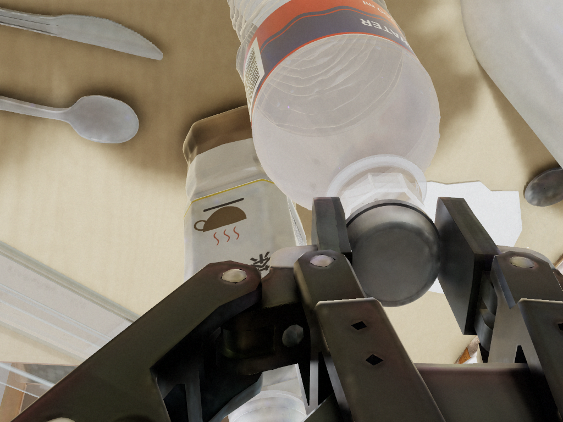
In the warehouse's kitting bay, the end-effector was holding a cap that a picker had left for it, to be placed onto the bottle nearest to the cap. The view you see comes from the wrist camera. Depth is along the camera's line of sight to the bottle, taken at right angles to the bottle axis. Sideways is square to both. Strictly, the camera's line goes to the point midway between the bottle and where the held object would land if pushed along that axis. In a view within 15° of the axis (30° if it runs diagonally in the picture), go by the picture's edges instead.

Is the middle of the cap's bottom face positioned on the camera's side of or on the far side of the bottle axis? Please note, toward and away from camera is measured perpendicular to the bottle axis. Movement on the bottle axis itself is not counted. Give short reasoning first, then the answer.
Leading end at (386, 249), bottle at (383, 219)
Gap along the axis ≈ 7.4 mm
Pushed straight on, it lands at (380, 231)
Its miss has a component of 10.0 px away from the camera
Scale that way ≈ 2.38 px/mm
Offset = 10.0 / 2.38 = 4.2 mm
=> Far side

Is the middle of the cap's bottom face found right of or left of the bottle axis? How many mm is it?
Left, 1.9 mm

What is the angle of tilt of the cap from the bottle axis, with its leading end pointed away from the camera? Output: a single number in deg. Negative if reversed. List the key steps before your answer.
If it were straight, the cap would be seen about 48° from end-on
It's seen about 24° from end-on
Its back end leans 48 - 24 = 24° towards the camera, so its leading end points away from the camera
=> 24

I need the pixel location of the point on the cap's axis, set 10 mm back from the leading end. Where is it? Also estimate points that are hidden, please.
(392, 263)

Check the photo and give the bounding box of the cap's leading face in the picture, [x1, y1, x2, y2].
[335, 199, 439, 295]

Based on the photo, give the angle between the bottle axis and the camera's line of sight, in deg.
46°

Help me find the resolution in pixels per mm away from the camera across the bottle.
2.4

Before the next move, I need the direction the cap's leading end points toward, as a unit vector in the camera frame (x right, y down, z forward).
[0.03, -0.33, 0.94]
